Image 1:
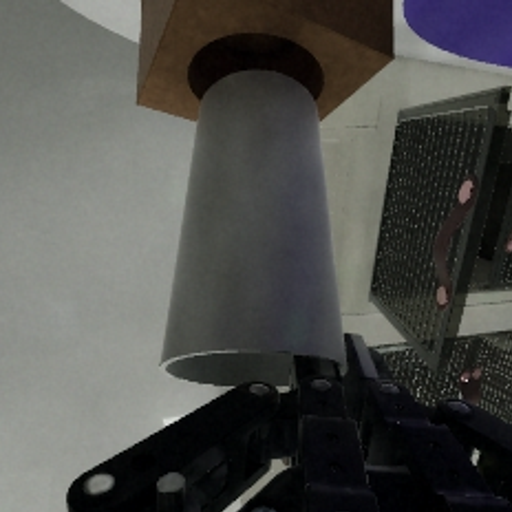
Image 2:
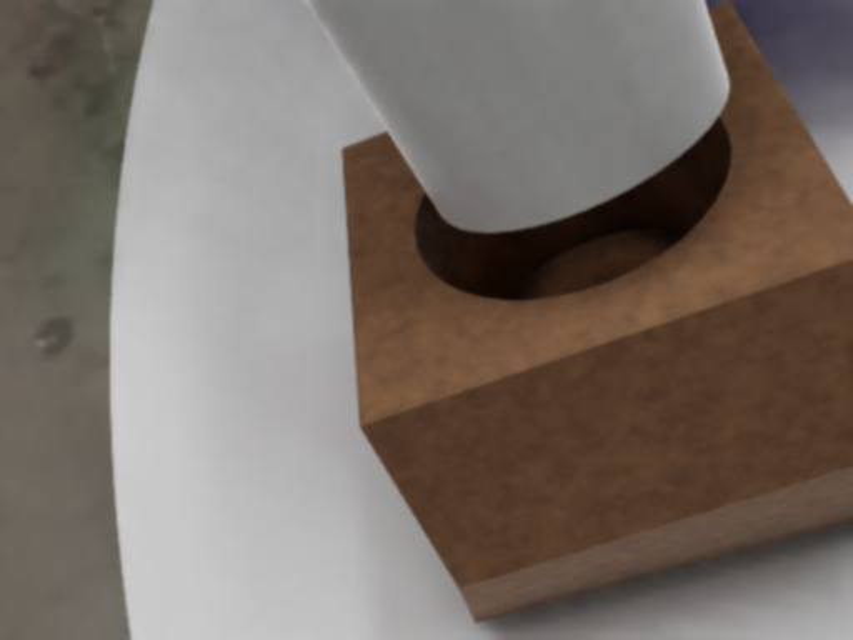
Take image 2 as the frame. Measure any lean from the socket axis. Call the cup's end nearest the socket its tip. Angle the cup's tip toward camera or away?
away
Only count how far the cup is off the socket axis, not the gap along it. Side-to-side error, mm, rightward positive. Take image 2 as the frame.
4.3 mm
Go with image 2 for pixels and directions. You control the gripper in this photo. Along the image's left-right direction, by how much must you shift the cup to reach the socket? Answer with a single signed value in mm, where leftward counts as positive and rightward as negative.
+4.3 mm
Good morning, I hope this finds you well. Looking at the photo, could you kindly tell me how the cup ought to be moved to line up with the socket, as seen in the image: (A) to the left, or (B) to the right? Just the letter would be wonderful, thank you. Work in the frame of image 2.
A
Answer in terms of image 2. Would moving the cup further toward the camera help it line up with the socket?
No
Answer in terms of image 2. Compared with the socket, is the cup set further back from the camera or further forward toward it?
Further forward
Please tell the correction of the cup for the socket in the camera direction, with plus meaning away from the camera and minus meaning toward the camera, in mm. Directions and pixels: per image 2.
+6.0 mm
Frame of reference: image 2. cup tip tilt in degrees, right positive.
4
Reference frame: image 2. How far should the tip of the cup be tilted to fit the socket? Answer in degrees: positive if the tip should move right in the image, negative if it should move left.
-4°
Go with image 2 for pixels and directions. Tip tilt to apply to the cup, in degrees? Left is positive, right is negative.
+4°
